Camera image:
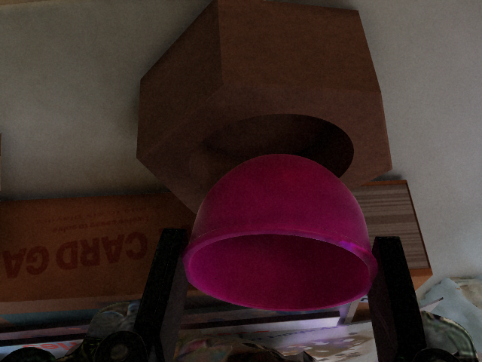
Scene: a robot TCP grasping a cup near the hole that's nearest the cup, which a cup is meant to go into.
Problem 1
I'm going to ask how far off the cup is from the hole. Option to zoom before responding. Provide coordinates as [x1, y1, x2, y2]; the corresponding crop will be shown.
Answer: [140, 20, 440, 320]
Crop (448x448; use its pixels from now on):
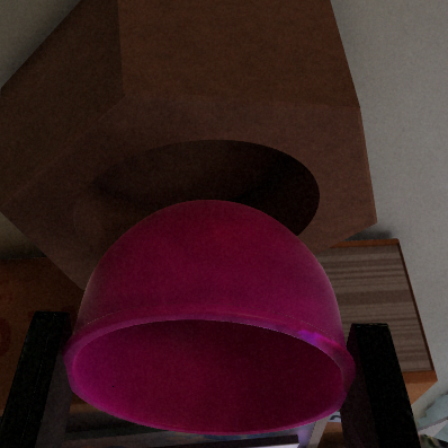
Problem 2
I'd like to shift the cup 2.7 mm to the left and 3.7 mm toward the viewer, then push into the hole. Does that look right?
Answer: No. Tilt the cup's back end 7.9° to the right and 5.2° away from the viewer, pivoting on its leading end. Then make that move, and slide it straight in.
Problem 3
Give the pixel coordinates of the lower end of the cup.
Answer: (211, 243)
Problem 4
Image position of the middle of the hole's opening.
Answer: (196, 216)
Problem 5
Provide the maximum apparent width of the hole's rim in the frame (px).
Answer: 246
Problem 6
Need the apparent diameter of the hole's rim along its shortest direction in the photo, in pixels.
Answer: 132
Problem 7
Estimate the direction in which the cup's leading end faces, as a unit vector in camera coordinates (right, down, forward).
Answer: [0.08, -0.82, 0.56]
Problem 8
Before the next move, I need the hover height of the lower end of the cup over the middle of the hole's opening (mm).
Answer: 5.2
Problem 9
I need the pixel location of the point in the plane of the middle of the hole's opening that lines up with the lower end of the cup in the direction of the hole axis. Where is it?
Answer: (208, 223)
